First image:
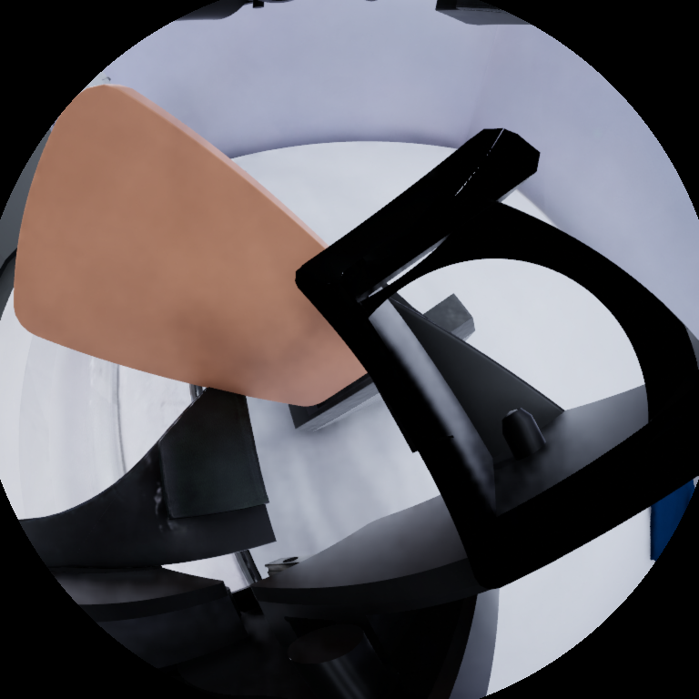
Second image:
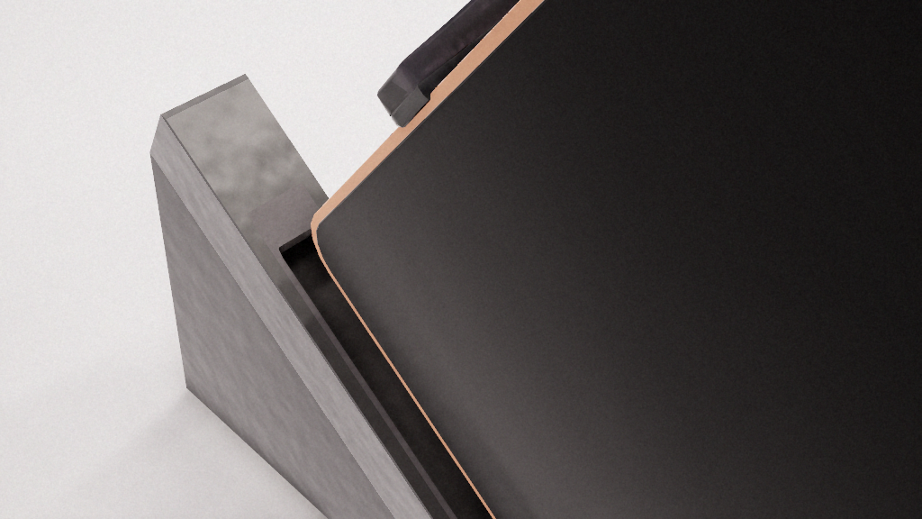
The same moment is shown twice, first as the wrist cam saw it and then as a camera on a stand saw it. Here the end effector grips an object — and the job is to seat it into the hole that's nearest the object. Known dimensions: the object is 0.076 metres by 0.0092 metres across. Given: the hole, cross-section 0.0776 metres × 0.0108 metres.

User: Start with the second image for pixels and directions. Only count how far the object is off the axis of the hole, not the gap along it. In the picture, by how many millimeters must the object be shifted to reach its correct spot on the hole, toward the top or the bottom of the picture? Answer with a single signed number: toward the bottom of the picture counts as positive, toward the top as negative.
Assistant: +1.3 mm
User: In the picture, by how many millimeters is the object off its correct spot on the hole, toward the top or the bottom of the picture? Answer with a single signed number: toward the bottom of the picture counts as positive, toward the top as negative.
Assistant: -1.3 mm
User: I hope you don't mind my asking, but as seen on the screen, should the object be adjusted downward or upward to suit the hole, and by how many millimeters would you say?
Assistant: Downward, 1.3 mm
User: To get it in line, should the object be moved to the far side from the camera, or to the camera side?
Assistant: To the camera side, 1.7 mm.
